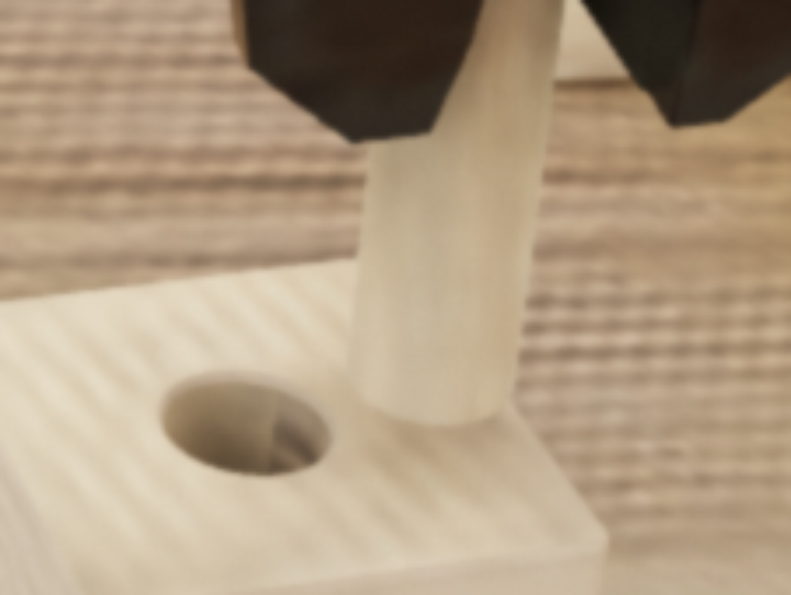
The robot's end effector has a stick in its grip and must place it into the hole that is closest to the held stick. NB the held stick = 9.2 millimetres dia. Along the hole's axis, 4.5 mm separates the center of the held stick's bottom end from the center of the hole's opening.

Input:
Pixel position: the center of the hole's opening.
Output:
[248, 418]

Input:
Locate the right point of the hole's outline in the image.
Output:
[334, 431]

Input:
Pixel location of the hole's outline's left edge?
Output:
[162, 404]

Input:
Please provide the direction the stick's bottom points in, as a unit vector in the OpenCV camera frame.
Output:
[-0.04, 0.89, 0.46]

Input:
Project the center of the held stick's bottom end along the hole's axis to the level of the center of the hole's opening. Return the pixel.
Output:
[419, 447]

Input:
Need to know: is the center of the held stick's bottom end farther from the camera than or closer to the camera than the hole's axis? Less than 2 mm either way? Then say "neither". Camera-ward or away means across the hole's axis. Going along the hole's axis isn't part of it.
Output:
neither

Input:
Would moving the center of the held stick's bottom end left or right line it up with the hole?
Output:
left

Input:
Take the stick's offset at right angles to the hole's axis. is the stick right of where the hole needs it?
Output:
yes

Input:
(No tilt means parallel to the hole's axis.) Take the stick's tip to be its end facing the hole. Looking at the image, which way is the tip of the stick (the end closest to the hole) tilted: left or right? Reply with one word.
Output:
right

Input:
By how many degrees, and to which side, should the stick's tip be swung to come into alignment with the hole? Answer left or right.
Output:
2 degrees, left

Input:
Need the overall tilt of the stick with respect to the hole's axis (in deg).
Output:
2 degrees
